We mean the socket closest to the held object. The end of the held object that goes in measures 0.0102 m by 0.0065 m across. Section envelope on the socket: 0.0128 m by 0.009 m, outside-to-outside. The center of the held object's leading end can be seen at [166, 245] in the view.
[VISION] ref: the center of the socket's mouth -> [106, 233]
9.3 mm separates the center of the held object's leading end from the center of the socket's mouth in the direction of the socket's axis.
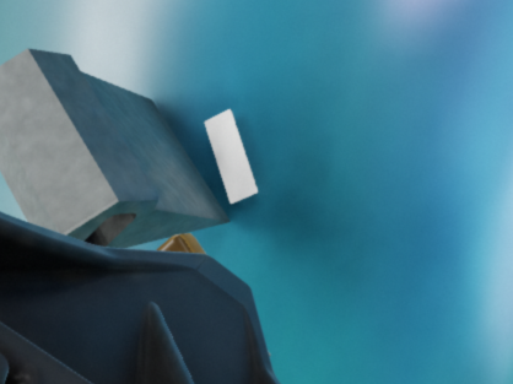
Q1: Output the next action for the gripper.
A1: Swing the held object's rear end 2 degrees to the left and 4 degrees toward the viewer, pivoting on its leading end. Turn it 6 degrees anticlockwise, as seen from its rear end. Shift the held object 8.6 mm to the left and 2.7 mm away from the viewer. Then slide it straight in.
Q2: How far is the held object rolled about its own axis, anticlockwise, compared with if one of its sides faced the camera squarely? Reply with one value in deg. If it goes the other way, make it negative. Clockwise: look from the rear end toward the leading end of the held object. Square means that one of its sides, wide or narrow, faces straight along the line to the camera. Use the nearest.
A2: 26
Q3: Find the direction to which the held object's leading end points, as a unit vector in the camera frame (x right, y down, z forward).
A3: [-0.55, -0.78, 0.30]
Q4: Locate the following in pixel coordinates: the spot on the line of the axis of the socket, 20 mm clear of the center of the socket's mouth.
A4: [156, 320]
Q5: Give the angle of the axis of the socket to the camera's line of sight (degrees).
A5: 69
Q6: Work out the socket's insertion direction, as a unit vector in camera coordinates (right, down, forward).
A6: [-0.52, -0.77, 0.37]
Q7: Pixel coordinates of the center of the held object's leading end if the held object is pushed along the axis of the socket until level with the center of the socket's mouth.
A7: [142, 206]
